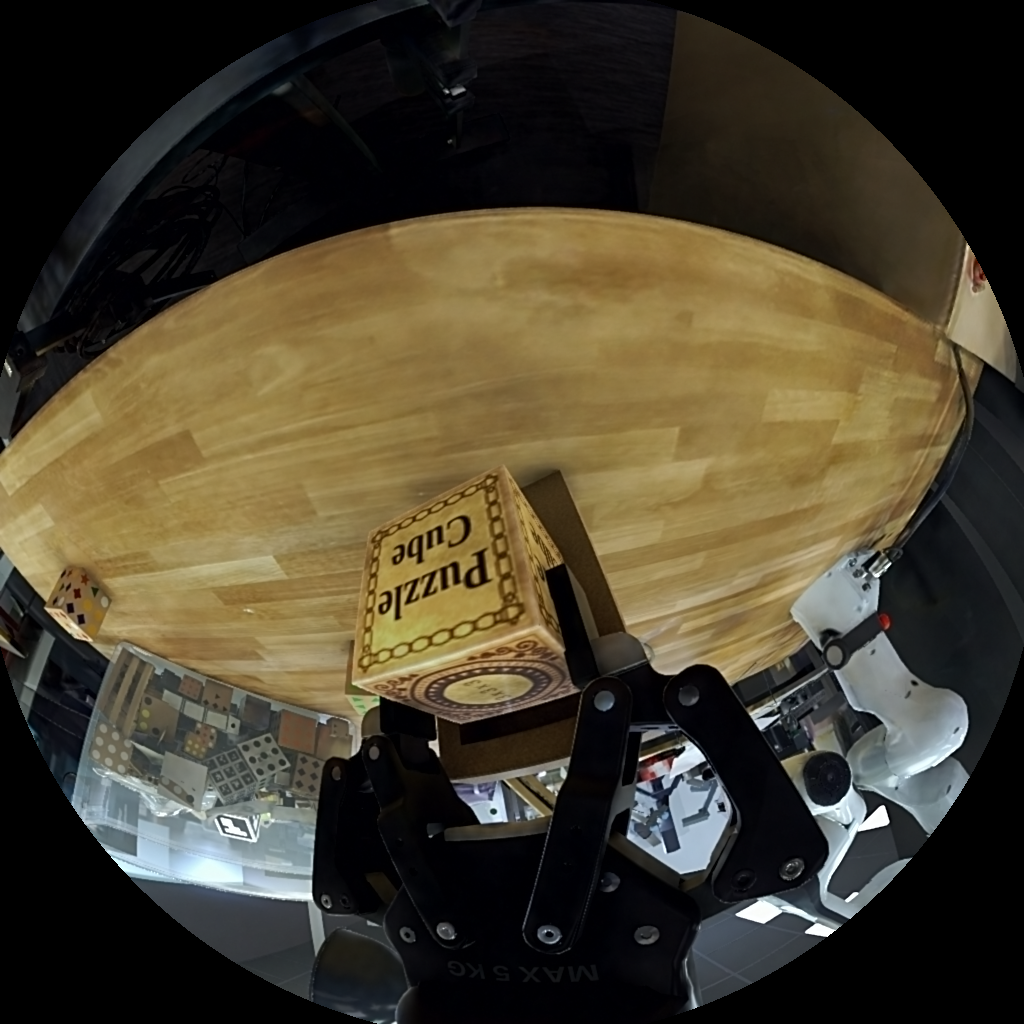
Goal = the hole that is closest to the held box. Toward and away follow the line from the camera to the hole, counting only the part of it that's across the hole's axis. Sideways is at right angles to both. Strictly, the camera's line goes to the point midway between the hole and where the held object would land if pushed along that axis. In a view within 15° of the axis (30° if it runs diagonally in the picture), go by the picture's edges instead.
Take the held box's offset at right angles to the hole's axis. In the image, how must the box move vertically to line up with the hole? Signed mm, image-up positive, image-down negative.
-7.8 mm
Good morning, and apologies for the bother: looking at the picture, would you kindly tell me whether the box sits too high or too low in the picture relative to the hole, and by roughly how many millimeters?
Too high, by 7.8 mm
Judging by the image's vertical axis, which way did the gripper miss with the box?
Up
